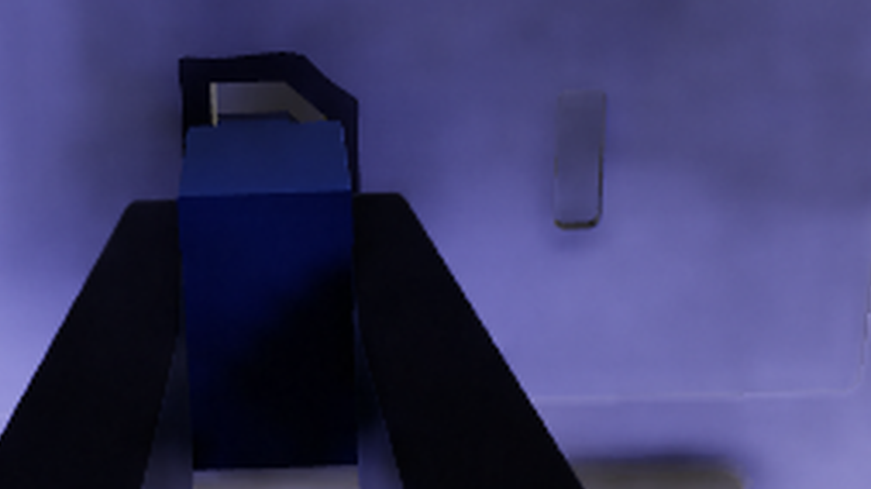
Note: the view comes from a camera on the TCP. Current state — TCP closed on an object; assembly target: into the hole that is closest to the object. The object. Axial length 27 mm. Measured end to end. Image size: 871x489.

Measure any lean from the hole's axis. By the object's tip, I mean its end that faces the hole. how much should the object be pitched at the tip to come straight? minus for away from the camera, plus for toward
+10.8°

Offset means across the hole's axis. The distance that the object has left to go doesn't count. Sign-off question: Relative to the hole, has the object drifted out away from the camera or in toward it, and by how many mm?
In toward the camera, 1 mm

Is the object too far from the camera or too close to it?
Too close to the camera, by 1 mm.
